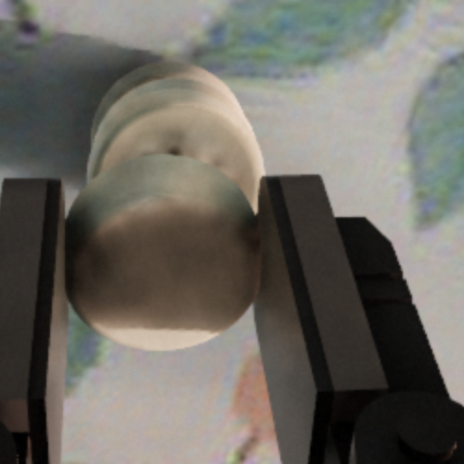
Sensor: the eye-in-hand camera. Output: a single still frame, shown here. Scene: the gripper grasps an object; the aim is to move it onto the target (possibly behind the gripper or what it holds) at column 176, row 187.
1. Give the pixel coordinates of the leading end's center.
(159, 229)
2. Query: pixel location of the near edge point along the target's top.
(173, 101)
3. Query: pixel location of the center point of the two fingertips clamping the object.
(164, 273)
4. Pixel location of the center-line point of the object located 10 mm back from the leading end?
(163, 280)
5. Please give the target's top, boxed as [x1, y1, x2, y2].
[89, 102, 263, 269]
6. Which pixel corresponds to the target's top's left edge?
(88, 191)
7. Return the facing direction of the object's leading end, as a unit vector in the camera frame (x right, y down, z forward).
[-0.09, -0.53, 0.84]
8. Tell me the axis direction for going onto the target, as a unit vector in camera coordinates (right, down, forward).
[-0.05, -0.23, 0.97]
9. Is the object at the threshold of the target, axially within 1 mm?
no
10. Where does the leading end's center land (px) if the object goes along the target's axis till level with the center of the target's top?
(159, 202)
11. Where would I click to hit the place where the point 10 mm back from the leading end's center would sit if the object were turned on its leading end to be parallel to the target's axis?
(160, 256)
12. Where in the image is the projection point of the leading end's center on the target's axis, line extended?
(178, 213)
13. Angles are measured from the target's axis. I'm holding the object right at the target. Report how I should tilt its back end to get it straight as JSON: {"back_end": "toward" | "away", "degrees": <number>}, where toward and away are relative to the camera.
{"back_end": "toward", "degrees": 19}
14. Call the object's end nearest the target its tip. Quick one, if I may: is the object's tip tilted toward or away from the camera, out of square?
Toward
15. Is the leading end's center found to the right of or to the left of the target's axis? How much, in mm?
left, 2.4 mm
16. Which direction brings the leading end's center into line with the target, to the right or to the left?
right
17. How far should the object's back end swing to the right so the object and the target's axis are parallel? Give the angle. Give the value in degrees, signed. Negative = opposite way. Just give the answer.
-2
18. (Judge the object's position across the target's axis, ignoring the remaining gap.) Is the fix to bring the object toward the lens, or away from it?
Toward the lens, 2.0 mm.
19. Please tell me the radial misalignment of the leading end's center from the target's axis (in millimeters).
3.1 mm
